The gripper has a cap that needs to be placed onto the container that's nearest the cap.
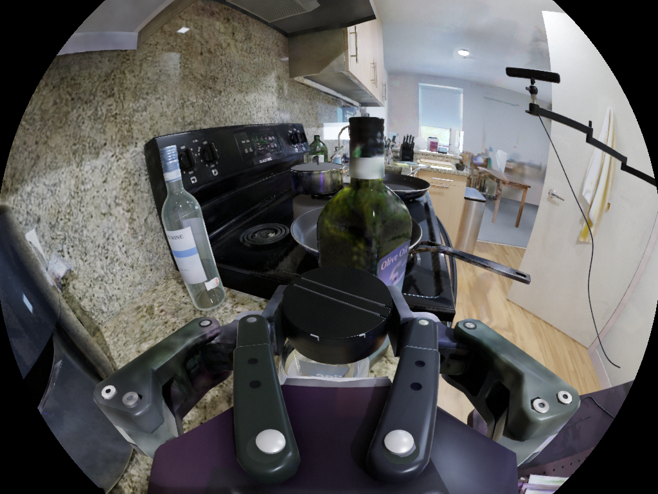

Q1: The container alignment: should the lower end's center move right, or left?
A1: Left

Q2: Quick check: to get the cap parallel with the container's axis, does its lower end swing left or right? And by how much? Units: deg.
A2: Right, 1°

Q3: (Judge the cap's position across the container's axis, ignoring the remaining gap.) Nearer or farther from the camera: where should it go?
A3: farther

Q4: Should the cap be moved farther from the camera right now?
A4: Yes

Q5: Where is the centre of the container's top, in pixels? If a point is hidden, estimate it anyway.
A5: (316, 354)

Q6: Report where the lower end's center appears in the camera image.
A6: (336, 322)

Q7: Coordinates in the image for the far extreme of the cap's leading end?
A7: (332, 291)

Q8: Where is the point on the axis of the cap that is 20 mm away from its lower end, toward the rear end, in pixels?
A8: (336, 295)

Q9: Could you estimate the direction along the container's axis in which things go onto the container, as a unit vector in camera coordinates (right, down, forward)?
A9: [0.03, 0.88, 0.48]

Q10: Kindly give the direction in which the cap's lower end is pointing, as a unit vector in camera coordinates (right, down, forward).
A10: [0.02, 0.89, 0.46]

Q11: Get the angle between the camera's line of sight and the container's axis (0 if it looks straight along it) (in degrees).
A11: 35°

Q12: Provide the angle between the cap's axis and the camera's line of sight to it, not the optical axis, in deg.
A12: 44°

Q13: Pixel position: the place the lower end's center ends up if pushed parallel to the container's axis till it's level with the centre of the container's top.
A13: (337, 358)
